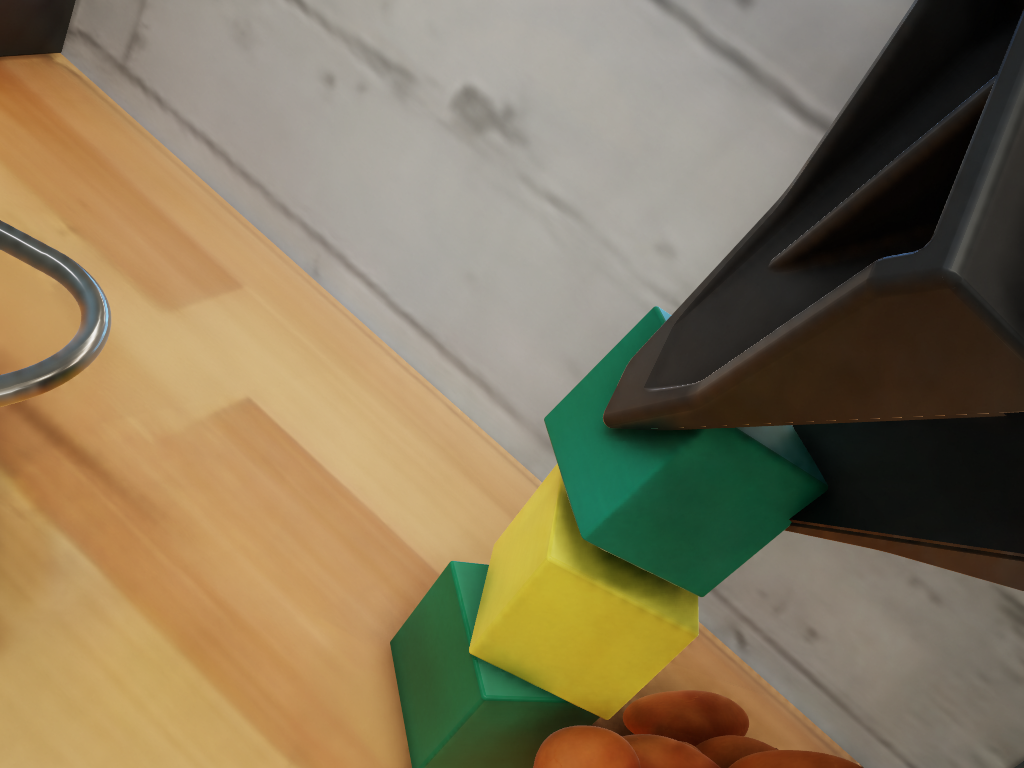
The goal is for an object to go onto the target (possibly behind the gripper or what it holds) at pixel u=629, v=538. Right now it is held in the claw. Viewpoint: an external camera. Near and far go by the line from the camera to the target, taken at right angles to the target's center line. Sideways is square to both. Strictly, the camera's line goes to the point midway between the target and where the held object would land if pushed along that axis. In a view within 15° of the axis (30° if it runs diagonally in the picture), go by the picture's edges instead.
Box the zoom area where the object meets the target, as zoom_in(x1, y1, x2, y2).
zoom_in(360, 340, 780, 760)
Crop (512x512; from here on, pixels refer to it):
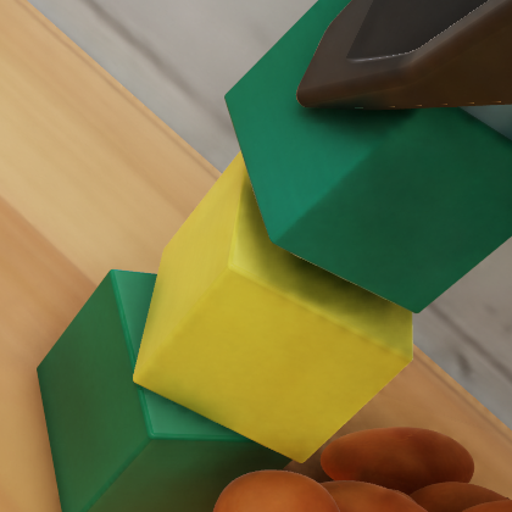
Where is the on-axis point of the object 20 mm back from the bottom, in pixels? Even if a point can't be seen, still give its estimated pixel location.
[417, 110]
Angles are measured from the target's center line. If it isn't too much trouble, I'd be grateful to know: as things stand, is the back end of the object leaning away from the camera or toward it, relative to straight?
Away
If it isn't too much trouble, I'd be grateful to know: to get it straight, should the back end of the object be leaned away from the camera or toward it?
Toward
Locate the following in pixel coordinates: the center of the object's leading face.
[316, 203]
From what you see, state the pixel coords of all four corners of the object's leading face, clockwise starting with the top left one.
[221, 95], [356, 170], [417, 317], [267, 244]
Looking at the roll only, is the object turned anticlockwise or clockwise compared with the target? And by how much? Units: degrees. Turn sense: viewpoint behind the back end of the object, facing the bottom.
anticlockwise, 18°
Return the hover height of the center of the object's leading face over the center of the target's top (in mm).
4.9 mm
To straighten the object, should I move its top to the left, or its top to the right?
Top to the left
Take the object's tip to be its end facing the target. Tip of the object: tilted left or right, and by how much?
Left by 6°
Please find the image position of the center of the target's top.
[328, 241]
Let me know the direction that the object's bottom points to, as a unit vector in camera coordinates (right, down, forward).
[-0.64, 0.67, 0.38]
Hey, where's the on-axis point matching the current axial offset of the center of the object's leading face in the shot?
[347, 220]
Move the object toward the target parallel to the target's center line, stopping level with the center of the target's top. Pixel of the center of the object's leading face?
[298, 224]
